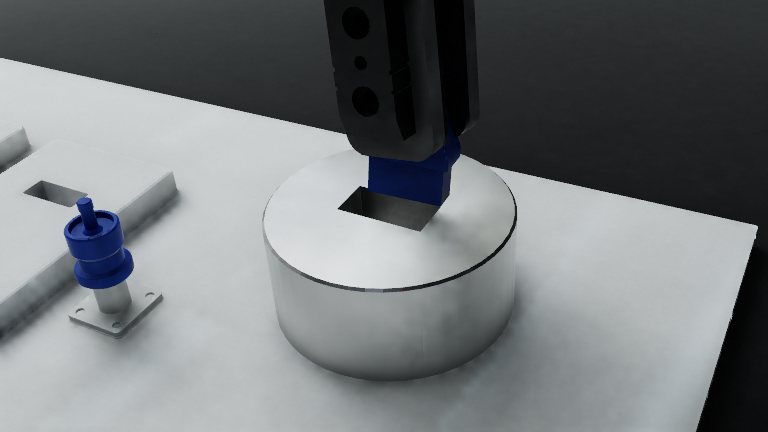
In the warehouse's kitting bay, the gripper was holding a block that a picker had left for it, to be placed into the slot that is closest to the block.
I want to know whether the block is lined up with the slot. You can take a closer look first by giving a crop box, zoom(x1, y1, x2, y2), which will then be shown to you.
zoom(250, 70, 540, 360)
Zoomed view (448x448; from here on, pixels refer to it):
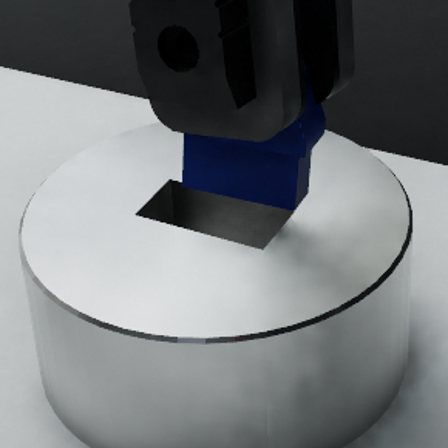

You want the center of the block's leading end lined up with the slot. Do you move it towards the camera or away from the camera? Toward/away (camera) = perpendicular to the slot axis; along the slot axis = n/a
Away

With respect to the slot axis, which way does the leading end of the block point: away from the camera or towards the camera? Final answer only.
Towards

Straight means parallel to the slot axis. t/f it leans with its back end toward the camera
false

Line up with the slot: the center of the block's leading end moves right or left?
Left

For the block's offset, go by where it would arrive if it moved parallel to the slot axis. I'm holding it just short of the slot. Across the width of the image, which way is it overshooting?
To the right.

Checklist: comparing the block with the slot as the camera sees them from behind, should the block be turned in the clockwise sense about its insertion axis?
Yes

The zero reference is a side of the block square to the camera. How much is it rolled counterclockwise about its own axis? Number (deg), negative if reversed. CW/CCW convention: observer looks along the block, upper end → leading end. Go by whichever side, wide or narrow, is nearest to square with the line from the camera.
-19

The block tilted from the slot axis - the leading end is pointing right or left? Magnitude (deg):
Left, 5°

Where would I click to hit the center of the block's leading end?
[245, 189]

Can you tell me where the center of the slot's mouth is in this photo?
[214, 213]

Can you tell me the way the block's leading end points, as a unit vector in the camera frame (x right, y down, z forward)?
[-0.04, 0.87, 0.48]

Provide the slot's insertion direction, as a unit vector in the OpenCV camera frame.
[0.06, 0.82, 0.58]

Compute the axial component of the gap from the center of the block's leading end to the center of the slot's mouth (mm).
5 mm

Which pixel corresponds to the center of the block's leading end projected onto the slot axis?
[212, 186]

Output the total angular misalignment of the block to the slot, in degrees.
8°
